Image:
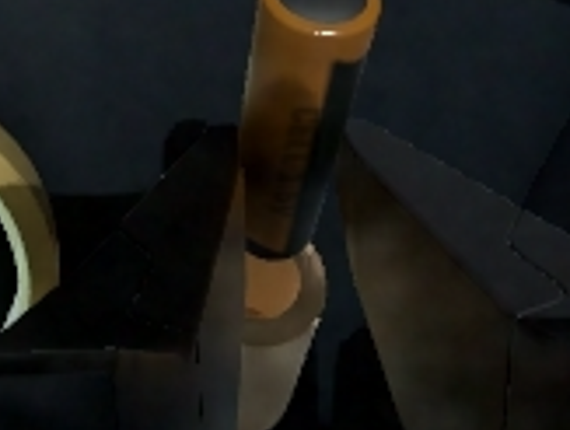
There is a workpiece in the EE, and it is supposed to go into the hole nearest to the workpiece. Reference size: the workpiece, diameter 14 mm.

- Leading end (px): (269, 225)
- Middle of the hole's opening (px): (258, 276)
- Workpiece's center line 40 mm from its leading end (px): (307, 52)
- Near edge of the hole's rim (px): (249, 317)
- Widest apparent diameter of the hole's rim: 85 px
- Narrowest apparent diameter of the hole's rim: 79 px
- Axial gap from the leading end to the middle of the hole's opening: 21.7 mm
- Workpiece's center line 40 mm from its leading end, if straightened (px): (303, 61)
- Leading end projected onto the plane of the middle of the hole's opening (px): (256, 285)
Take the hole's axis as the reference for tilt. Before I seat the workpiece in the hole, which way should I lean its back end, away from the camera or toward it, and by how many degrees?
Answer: Toward the camera, by 2.3 degrees.
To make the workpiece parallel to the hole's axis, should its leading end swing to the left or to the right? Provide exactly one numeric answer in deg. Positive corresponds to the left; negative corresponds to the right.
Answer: -0.3
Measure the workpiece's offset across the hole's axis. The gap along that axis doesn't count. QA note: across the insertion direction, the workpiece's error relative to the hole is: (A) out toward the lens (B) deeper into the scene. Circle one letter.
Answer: A
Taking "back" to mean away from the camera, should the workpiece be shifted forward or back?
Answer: back
